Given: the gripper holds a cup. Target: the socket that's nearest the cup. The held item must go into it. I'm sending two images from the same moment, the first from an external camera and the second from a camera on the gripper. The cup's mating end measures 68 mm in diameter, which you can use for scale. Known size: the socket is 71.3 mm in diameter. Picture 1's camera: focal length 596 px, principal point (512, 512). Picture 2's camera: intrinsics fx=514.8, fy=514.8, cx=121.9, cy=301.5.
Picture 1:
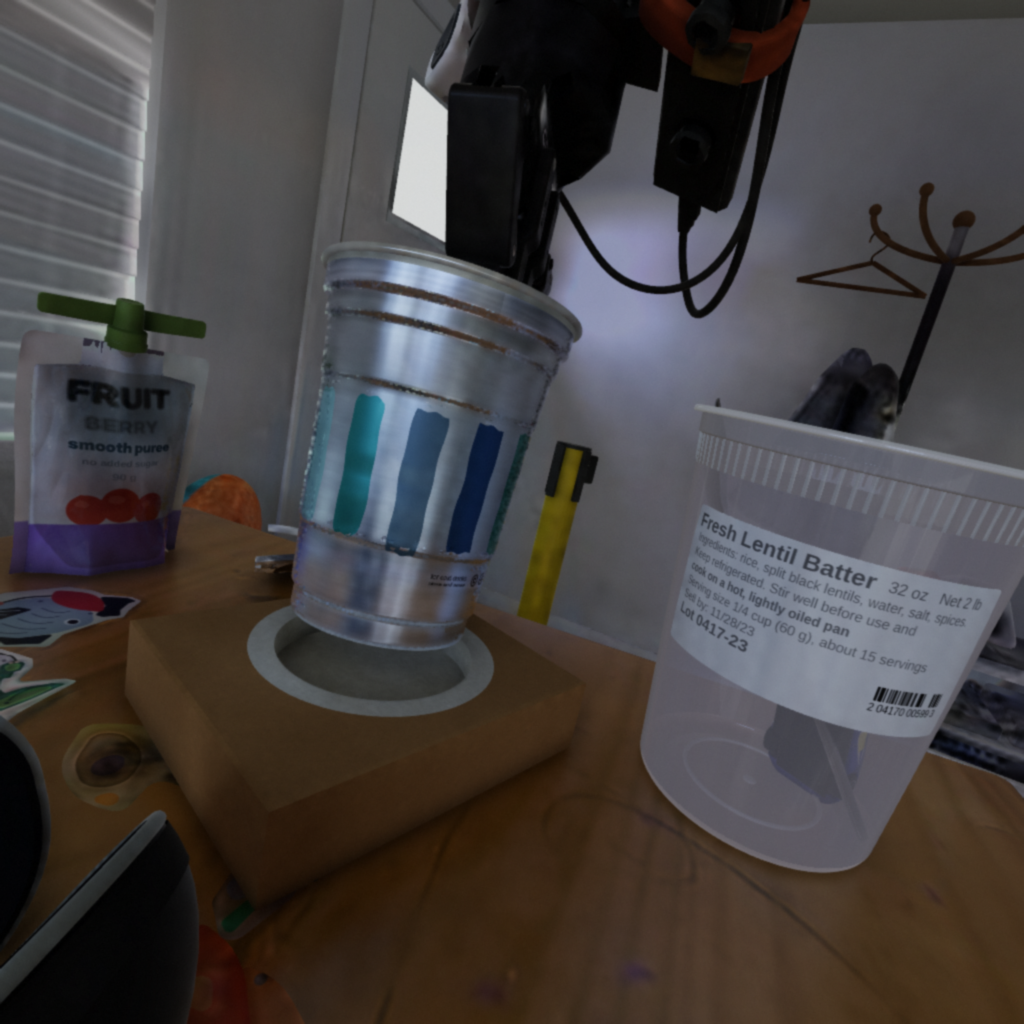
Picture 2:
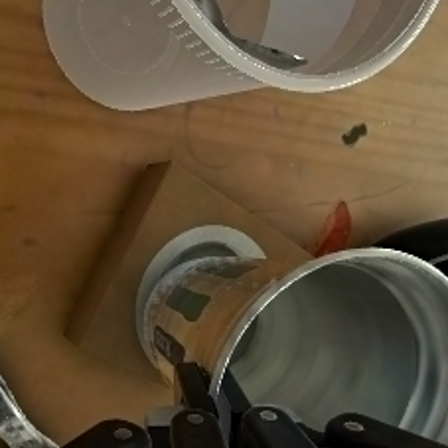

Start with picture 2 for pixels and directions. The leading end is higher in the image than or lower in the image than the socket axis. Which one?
lower
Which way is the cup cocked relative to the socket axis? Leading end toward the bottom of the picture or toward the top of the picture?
up
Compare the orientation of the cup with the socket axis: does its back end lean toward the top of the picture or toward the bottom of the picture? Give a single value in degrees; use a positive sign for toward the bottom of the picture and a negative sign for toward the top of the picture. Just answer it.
+3
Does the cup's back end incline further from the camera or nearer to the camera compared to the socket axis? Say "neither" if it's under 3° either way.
nearer
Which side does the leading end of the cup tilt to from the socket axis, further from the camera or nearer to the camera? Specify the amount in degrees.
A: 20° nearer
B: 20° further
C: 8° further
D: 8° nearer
C
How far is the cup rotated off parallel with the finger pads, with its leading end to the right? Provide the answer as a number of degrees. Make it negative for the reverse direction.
-11
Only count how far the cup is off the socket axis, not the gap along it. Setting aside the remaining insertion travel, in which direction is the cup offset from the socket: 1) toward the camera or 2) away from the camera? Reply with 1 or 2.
1
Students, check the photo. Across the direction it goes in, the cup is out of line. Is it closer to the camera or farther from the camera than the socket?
Closer
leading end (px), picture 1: (378, 618)
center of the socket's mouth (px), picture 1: (377, 646)
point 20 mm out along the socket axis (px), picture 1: (385, 596)
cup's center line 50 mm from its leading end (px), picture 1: (409, 492)
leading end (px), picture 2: (202, 319)
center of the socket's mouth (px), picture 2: (209, 307)
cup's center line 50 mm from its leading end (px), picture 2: (245, 344)
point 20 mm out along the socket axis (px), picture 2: (230, 314)
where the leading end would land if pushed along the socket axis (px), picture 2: (195, 316)
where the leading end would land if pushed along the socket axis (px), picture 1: (376, 634)
